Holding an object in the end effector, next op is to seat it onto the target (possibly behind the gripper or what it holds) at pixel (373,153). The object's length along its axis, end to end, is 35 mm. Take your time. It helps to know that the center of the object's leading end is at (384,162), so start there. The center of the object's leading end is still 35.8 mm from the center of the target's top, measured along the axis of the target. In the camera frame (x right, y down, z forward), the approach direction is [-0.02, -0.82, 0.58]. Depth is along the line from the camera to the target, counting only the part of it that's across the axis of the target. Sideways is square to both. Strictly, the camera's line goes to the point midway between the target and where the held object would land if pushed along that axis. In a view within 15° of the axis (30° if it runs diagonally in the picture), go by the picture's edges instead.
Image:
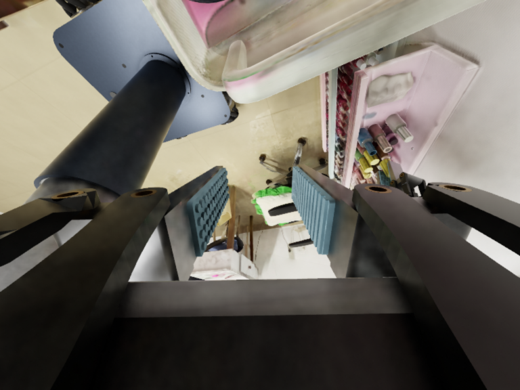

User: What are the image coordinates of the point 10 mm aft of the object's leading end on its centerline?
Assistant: (387,165)
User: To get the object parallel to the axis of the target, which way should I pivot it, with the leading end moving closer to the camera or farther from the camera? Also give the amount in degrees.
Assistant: Unclear from this view: probably between 26.0° closer and 7.0° farther. I'd look again from closer, or from another side.
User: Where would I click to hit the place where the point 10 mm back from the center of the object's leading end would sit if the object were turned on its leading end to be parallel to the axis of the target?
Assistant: (387,165)
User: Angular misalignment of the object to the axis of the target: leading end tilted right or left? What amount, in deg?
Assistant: Can't tell exactly from this view: somewhere between 17.0° left and 16.0° right. A closer look or another angle would help.
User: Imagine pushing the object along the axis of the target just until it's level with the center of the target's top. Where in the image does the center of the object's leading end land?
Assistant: (377,151)
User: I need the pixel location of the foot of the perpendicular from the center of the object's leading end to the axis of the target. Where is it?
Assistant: (379,164)
